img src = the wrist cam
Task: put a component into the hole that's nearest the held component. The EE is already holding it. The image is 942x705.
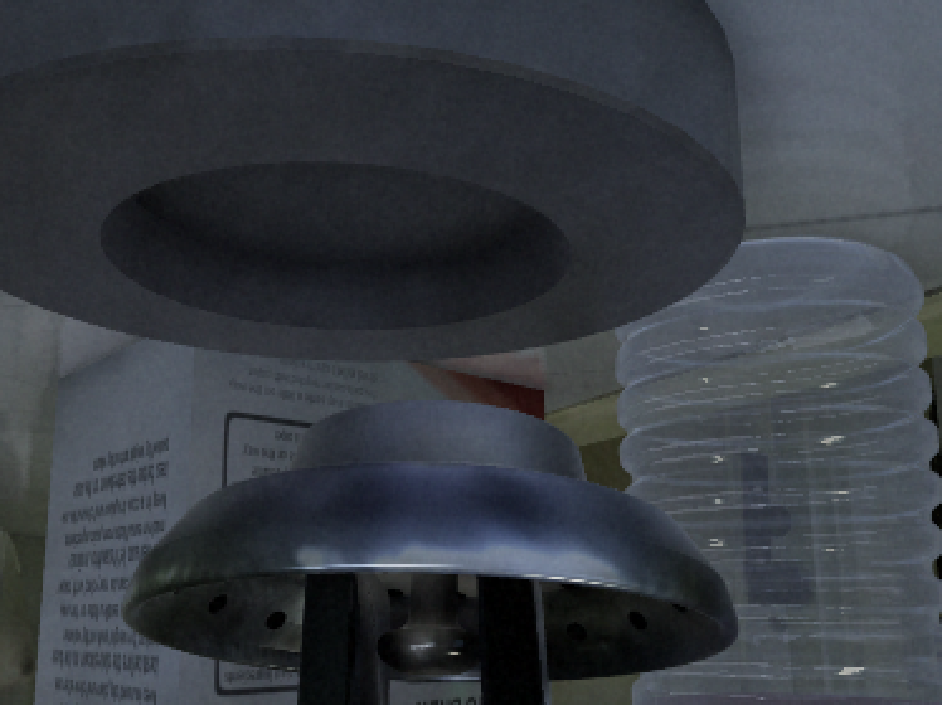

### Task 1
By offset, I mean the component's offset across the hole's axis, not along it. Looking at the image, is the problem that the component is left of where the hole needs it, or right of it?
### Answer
It's right of it.
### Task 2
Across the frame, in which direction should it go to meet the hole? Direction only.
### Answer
left
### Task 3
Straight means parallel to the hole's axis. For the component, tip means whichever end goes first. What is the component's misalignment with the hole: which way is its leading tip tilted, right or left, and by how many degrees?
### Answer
Right, 2.7 degrees
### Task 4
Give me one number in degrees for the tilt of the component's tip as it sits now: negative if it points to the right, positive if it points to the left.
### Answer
-2.7°
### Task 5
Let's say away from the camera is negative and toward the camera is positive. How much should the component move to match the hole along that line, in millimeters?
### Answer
-11.0 mm
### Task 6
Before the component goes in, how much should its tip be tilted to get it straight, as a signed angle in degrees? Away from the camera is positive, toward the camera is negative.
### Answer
-11.3°
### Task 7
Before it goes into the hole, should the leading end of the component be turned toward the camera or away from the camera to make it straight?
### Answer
toward
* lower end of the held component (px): (439, 454)
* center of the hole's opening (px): (342, 265)
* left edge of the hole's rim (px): (108, 259)
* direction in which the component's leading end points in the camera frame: [0.02, -0.92, 0.39]
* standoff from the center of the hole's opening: 32.3 mm
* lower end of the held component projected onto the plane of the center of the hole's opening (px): (439, 241)
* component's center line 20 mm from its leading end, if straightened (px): (439, 596)
